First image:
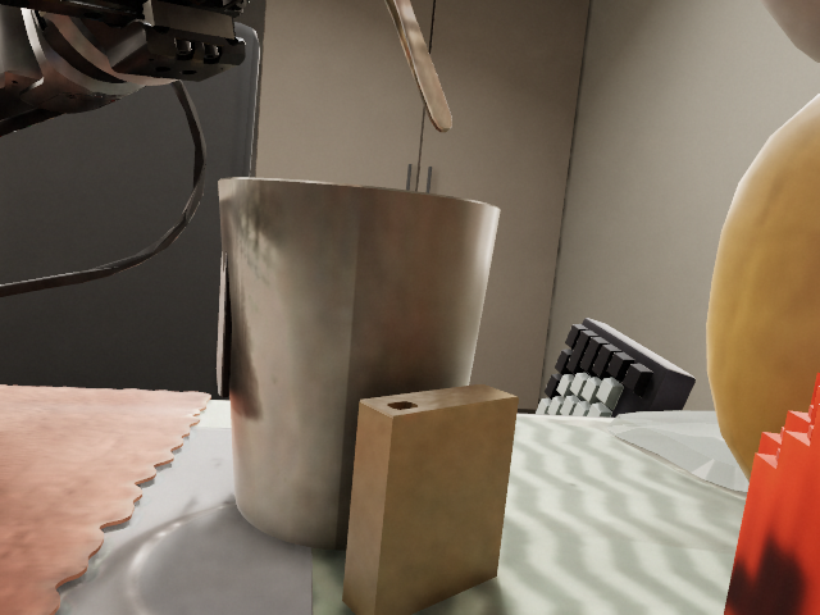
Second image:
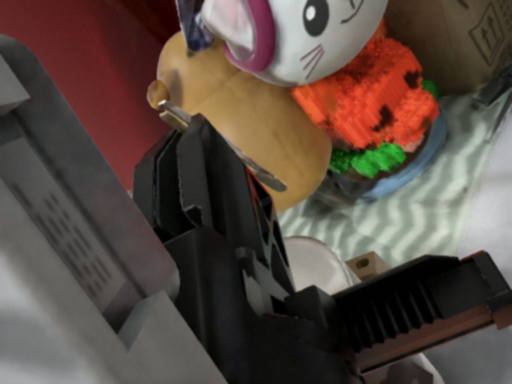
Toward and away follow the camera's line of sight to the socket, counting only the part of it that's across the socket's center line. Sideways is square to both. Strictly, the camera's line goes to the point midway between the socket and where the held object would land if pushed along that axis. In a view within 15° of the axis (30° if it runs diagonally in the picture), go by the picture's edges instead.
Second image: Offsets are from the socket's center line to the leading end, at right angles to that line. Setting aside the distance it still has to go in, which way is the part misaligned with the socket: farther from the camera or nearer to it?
Farther
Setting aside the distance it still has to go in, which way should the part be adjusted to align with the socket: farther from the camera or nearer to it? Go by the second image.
Nearer
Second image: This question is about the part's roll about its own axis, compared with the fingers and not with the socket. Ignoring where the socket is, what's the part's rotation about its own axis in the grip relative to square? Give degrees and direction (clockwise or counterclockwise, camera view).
10° clockwise
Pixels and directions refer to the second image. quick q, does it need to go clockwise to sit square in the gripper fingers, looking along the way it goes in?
no
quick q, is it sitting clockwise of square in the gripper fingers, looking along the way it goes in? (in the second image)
yes
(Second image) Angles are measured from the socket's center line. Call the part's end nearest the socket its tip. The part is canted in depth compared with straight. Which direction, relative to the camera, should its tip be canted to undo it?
Toward the camera
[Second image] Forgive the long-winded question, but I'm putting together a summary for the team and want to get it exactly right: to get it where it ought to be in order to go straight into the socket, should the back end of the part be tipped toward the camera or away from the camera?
Away
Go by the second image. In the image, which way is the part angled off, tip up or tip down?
Tip up
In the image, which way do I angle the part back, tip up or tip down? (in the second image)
Tip down
